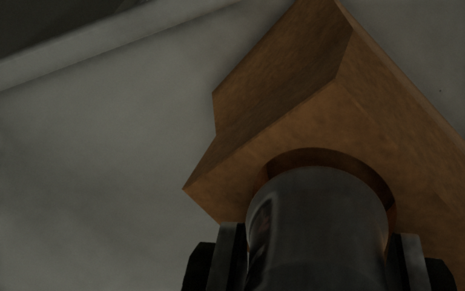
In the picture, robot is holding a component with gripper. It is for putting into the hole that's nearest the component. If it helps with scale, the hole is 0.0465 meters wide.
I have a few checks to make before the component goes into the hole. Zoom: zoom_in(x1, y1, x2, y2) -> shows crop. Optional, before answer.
zoom_in(190, 21, 460, 291)
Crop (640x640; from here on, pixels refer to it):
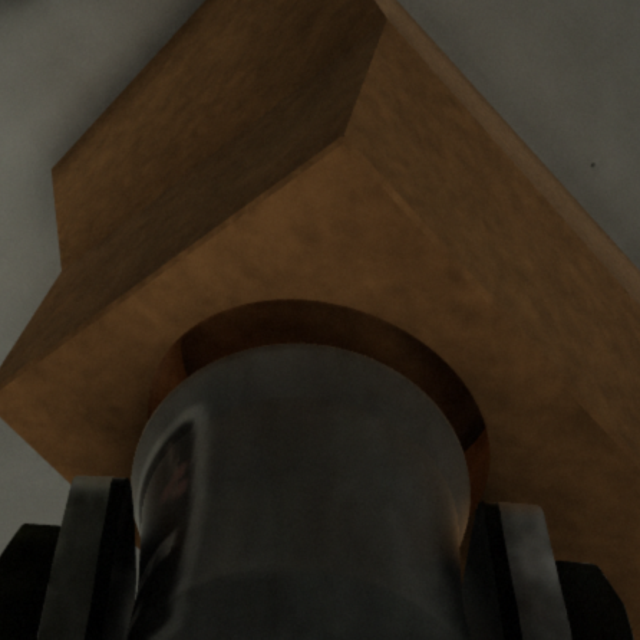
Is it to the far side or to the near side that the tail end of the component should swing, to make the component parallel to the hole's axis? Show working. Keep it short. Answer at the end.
Leading end at (297, 488)
20 mm back along its center line: (296, 581)
If it were straight, that would be at (264, 599)
The difference has a component of 22.7 px to the near side
At about 5.7 px/mm, that's 22.7 / 5.7 = 4.0 mm
Its tail end leans asin(4.0 / 20) = 12° that way, so its leading end points to the far side
Answer: far side
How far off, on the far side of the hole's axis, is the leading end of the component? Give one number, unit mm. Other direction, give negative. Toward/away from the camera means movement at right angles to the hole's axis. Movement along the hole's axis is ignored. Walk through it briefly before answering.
Leading end at (297, 488), hole at (311, 442)
Gap along the axis ≈ 7.1 mm
Pushed straight in, it lands at (307, 454)
Its miss has a component of 12.7 px to the far side
Scale that way ≈ 5.49 px/mm
Offset = 12.7 / 5.49 = 2.3 mm
Answer: 2.3
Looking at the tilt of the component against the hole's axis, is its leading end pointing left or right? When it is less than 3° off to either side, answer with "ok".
left
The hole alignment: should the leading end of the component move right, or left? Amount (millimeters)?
0.1 mm right
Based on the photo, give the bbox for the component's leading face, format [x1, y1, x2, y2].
[132, 341, 467, 621]
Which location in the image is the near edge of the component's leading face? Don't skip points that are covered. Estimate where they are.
(333, 343)
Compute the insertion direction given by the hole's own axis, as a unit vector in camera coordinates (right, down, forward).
[0.32, -0.54, 0.78]
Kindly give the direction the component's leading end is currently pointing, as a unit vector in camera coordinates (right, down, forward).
[0.14, -0.41, 0.90]
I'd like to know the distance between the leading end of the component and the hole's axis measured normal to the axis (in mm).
2.3
